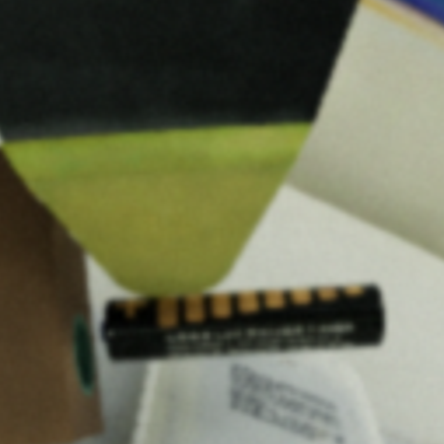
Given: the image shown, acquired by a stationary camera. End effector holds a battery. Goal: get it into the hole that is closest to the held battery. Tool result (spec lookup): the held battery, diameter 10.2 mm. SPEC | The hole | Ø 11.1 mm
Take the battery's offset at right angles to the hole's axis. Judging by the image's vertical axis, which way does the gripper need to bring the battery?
Down
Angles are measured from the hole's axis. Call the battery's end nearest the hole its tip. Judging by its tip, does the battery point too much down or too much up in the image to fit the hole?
up
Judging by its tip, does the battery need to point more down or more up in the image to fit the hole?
down
